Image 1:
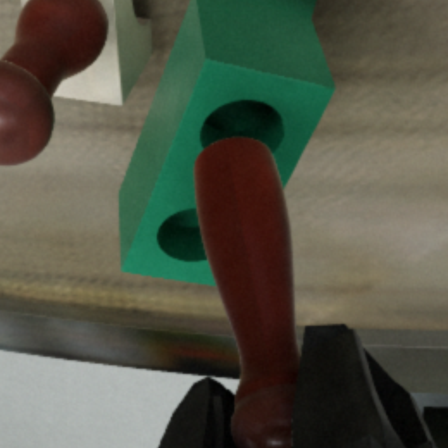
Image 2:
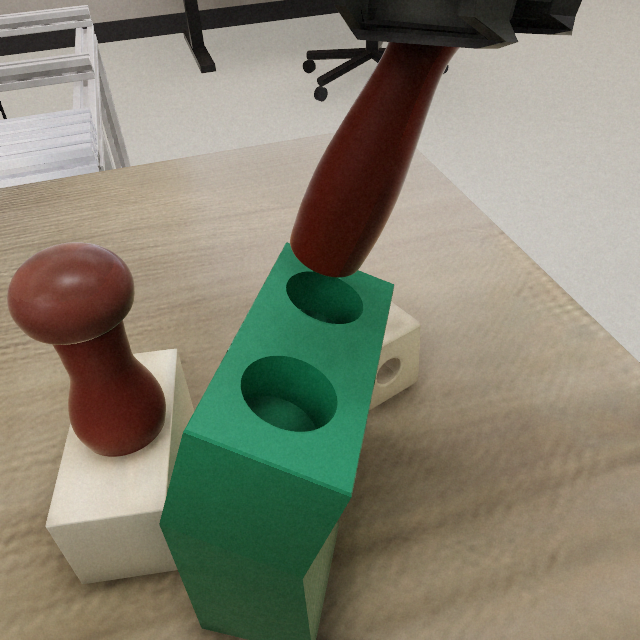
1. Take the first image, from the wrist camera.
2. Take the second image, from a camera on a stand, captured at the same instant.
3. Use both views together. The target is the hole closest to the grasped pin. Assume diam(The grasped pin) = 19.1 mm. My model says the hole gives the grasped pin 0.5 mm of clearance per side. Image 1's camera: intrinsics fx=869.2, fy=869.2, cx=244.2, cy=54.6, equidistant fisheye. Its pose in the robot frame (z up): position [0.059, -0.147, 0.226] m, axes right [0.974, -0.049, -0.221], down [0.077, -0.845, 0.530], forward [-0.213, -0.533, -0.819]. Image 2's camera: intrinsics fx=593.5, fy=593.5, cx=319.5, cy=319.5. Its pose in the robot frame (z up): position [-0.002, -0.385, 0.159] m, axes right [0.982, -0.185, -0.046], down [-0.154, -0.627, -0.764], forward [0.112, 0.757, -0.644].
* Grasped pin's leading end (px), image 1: (233, 162)
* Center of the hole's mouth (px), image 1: (242, 133)
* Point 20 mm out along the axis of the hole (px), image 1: (254, 192)
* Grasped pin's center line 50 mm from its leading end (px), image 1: (270, 360)
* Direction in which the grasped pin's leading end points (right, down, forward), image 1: [-0.15, -0.66, 0.74]
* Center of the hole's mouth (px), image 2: (325, 296)
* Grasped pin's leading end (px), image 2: (325, 252)
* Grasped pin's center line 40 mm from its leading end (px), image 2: (396, 98)
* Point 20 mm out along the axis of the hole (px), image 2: (352, 229)
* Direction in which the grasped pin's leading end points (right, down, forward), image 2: [-0.33, 0.65, 0.68]
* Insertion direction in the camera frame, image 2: [-0.30, 0.74, 0.60]
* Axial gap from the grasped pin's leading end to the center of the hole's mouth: 11.6 mm
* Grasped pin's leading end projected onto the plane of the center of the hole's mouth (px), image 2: (310, 290)
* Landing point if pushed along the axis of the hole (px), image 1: (227, 129)
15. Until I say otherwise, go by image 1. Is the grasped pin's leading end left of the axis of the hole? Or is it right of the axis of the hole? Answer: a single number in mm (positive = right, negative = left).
-3.3
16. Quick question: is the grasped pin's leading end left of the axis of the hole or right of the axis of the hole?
Left
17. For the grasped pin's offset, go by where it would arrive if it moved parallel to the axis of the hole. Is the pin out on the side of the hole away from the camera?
No
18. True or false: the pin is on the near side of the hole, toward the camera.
True
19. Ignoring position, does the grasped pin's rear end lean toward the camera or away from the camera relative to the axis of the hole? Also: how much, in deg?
Away, 7°
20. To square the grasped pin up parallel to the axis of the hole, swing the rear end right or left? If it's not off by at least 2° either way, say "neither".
neither
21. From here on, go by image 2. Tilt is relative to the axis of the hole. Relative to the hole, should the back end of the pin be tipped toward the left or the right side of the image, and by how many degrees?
Toward the left side, 4 degrees
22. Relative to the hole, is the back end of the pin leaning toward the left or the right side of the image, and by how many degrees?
Toward the right side, 4 degrees
